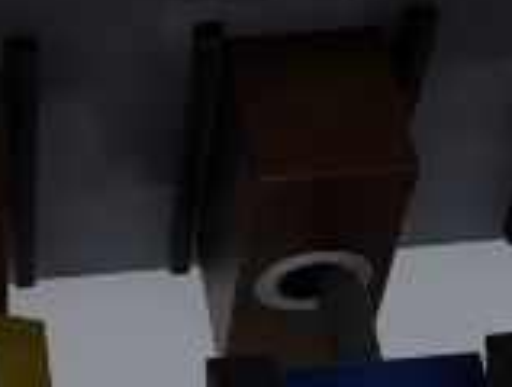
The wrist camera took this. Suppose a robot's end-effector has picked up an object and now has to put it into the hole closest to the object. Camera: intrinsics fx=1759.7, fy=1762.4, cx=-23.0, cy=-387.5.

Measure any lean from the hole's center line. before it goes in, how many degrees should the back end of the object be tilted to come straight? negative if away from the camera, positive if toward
+7.5°
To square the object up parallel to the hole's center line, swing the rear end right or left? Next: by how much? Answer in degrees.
Right, 2.0°
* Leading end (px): (337, 274)
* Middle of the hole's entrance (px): (313, 281)
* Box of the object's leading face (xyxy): [315, 266, 359, 282]
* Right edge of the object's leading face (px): (359, 270)
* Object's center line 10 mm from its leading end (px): (356, 363)
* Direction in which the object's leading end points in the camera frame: [-0.08, -0.76, 0.64]
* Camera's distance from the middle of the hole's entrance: 22.4 cm
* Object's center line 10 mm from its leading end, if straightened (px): (358, 359)
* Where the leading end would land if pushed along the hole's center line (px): (335, 269)
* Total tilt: 7.8°
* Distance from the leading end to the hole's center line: 3.3 mm
